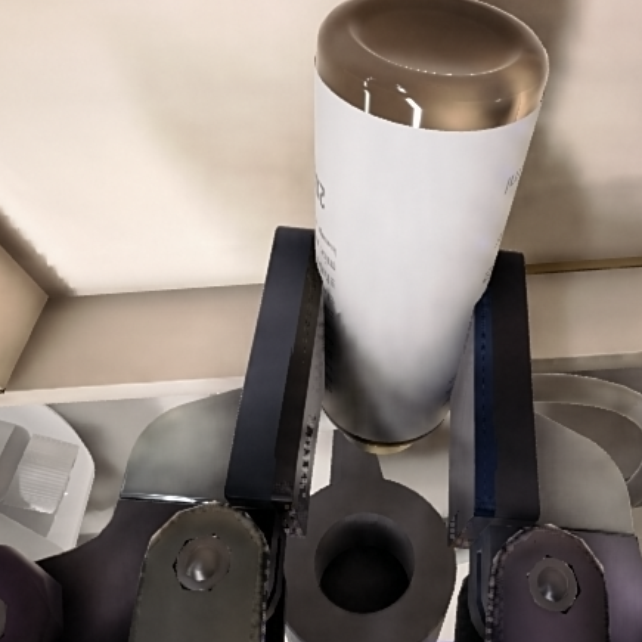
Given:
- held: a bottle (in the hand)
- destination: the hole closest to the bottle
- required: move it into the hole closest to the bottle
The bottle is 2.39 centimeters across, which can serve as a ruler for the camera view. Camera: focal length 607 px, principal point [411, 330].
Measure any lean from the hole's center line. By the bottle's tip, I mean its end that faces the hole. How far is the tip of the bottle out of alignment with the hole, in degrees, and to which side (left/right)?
3 degrees, left

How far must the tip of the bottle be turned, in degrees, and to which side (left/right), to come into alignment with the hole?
3 degrees, right

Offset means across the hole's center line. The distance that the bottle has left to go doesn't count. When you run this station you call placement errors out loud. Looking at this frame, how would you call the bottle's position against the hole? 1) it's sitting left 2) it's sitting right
2

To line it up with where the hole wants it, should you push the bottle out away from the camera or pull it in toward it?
Pull in
